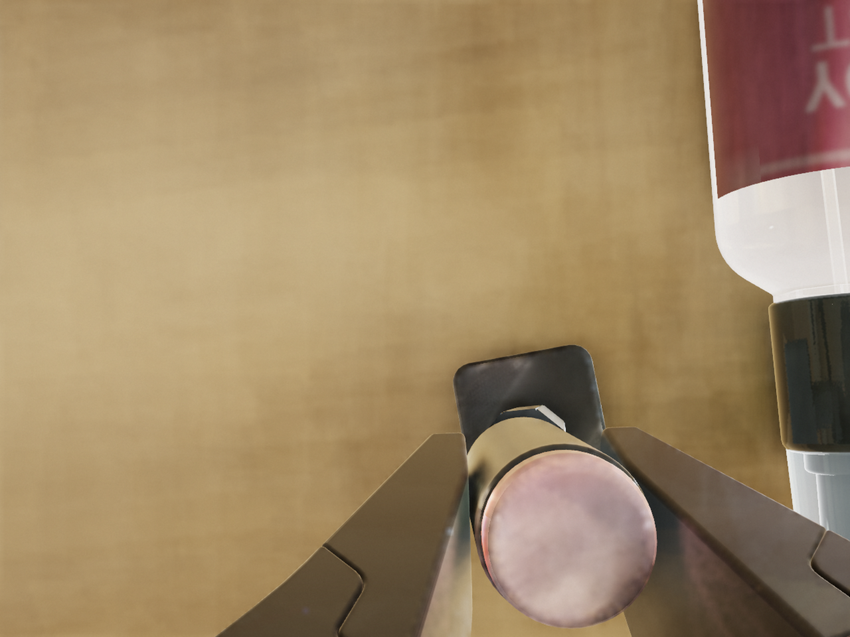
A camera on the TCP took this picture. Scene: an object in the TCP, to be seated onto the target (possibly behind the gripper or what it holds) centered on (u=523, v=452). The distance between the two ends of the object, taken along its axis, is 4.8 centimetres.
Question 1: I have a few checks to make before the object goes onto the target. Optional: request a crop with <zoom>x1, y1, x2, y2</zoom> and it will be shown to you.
<zoom>430, 300, 680, 550</zoom>
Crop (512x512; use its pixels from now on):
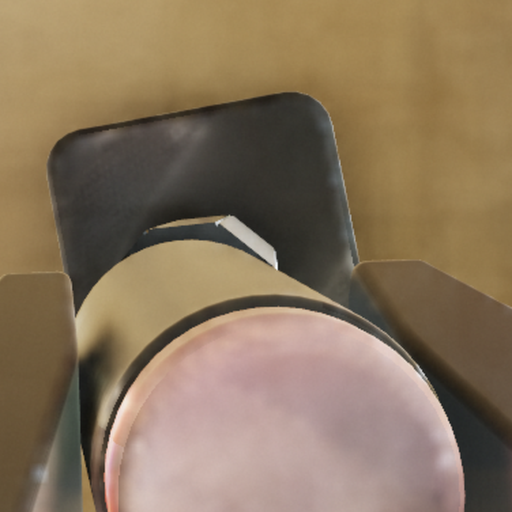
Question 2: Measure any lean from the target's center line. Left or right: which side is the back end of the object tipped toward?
Right
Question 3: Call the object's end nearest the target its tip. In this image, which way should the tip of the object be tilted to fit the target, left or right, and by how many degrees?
Right, 8 degrees
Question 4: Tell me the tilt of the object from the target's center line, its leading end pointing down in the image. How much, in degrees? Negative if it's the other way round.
-1
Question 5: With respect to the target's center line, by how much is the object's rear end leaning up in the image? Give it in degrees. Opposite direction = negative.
-1
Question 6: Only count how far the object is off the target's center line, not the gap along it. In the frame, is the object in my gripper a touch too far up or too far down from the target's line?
down
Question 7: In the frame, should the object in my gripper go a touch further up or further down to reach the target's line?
up
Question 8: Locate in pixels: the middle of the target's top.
[191, 312]
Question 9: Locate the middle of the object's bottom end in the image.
[192, 365]
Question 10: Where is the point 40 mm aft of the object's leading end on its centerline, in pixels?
[267, 467]
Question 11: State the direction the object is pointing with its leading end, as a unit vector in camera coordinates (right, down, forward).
[0.02, 0.06, 1.00]
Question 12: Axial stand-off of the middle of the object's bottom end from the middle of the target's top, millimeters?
Unclear from nearly end-on: roughly 0 to 6 mm. A look from the side would settle it.
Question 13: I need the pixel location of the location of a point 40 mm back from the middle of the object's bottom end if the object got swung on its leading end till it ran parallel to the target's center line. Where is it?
[152, 447]
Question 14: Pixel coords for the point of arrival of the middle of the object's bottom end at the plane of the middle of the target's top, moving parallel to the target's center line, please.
[193, 362]
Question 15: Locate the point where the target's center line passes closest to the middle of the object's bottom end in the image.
[190, 314]
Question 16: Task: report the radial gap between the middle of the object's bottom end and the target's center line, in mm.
3.5 mm
